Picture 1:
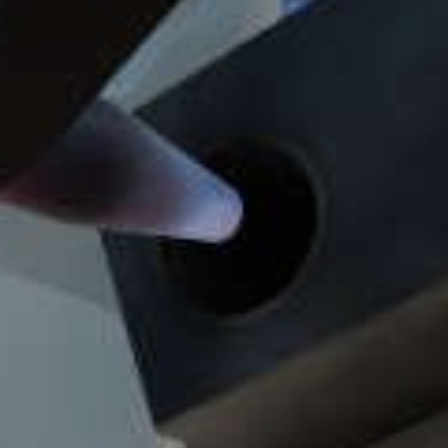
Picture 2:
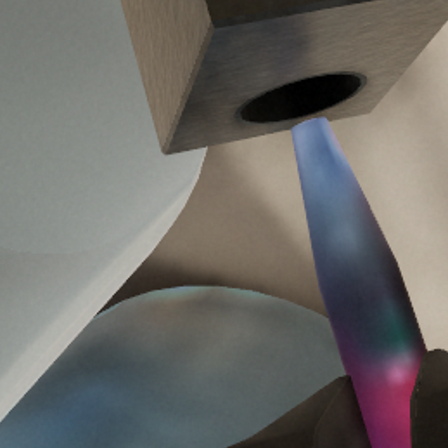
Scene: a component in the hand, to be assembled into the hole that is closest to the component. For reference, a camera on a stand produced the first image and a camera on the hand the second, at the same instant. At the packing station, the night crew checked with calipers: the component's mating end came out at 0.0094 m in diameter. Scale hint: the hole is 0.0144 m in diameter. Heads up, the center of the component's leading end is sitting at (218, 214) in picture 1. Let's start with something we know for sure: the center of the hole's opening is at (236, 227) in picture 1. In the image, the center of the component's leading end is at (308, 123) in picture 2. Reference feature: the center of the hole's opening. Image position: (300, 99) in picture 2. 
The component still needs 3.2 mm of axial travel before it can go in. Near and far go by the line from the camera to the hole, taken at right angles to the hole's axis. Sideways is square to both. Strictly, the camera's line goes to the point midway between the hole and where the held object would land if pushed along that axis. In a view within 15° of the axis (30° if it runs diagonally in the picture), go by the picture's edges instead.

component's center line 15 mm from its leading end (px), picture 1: (104, 169)
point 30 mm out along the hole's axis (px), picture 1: (4, 106)
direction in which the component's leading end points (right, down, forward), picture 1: [0.62, 0.15, 0.77]
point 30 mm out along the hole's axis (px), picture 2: (373, 350)
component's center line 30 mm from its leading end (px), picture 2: (390, 374)
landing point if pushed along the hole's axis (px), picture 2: (301, 98)
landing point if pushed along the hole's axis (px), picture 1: (239, 225)

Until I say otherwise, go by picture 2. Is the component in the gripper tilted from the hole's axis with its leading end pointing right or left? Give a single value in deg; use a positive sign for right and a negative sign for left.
-1.8

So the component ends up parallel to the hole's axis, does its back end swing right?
no

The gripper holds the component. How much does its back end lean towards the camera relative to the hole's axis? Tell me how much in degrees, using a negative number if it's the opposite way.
-3.4

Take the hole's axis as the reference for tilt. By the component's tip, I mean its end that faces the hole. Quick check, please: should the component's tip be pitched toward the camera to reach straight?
No
